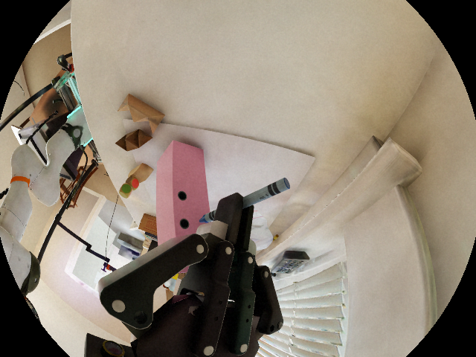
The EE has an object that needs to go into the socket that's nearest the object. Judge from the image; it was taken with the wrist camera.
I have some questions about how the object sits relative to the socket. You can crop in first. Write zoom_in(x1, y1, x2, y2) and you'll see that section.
zoom_in(140, 180, 240, 280)
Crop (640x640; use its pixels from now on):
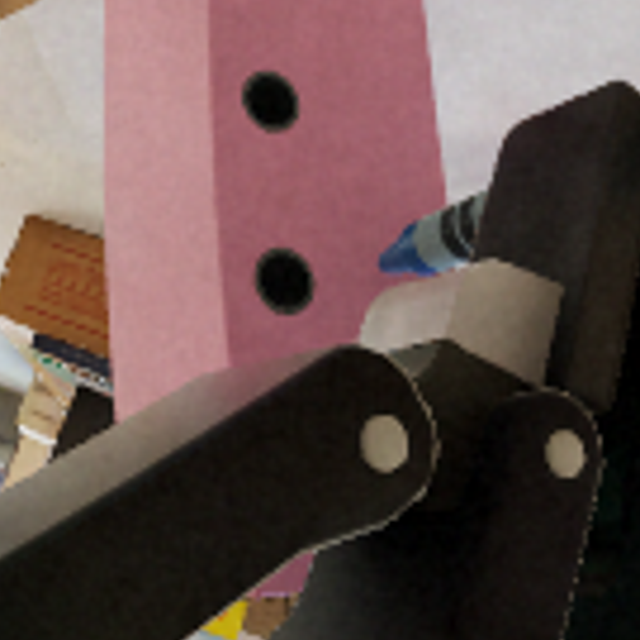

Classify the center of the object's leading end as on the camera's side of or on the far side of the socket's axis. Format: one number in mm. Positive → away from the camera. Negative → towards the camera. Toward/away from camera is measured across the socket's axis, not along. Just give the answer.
6.0

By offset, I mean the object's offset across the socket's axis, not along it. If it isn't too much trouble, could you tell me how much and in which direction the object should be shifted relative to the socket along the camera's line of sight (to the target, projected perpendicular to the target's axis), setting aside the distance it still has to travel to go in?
6.0 mm toward the camera

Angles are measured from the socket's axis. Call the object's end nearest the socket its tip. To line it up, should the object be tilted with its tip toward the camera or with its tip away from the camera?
Tilt it 5° with its tip away from the camera.

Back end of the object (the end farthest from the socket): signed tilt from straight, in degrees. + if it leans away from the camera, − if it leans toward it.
5°

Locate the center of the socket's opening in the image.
(284, 281)

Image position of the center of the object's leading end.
(382, 265)

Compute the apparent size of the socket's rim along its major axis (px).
56

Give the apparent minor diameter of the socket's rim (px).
47

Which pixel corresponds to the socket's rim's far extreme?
(306, 272)

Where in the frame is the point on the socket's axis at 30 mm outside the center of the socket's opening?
(382, 237)

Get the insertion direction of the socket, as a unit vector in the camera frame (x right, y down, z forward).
[-0.69, 0.40, 0.60]

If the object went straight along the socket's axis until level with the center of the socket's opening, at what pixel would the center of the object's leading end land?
(323, 289)
